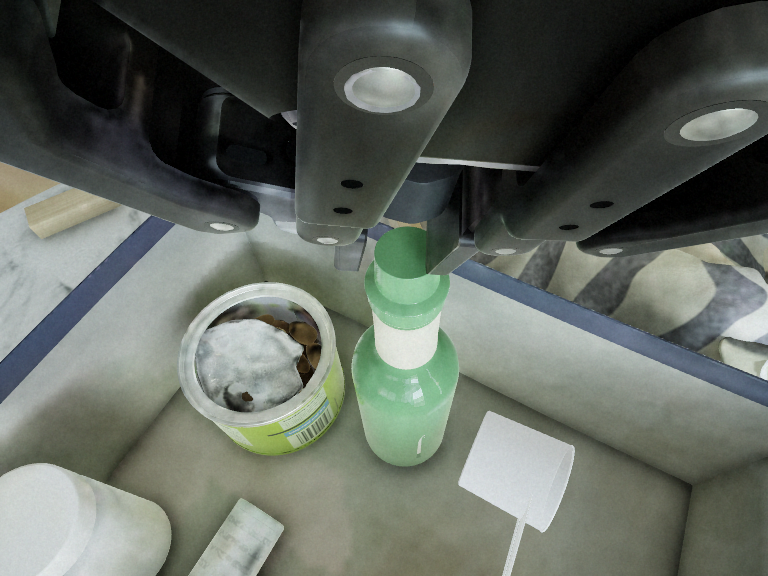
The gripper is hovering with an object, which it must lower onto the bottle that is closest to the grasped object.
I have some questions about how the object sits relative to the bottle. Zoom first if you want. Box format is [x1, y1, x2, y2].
[270, 100, 540, 370]
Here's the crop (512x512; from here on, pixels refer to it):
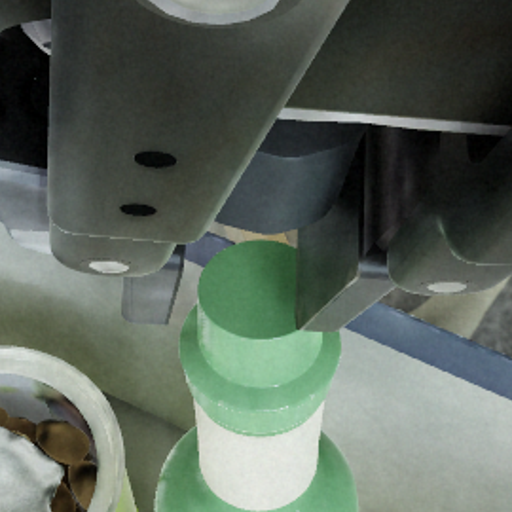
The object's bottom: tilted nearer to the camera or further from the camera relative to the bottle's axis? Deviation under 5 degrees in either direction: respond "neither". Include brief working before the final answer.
If it were straight, the object would be seen about 45° from end-on
It's seen about 38° from end-on
Its top leans 45 - 38 = 7° nearer to the camera, so its bottom points further from the camera
So: Further
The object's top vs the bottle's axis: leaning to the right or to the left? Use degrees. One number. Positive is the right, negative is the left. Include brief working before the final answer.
Bottom at (258,160)
10 mm back along its center line: (270,107)
If it were straight, that would be at (259,98)
The difference has a component of 11.6 px to the right
At about 8.56 px/mm, that's 11.6 / 8.56 = 1.4 mm
Its top leans asin(1.4 / 10) = 8° that way, so its bottom points to the left
So: 8
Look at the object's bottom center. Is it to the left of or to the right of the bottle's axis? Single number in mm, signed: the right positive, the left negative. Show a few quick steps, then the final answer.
Bottom at (258,160), bottle at (260,287)
Gap along the axis ≈ 30.7 mm
Pushed straight on, it lands at (257,305)
Its miss has a component of 3.2 px to the left
Scale that way ≈ 6.4 px/mm
Offset = 3.2 / 6.4 = 0.5 mm
So: -0.5
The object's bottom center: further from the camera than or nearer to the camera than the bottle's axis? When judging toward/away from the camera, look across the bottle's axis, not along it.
Nearer
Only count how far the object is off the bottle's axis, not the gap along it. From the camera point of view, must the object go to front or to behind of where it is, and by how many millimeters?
To behind, 3.5 mm
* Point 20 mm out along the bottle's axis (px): (262,199)
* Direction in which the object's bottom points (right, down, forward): [-0.10, 0.42, 0.90]
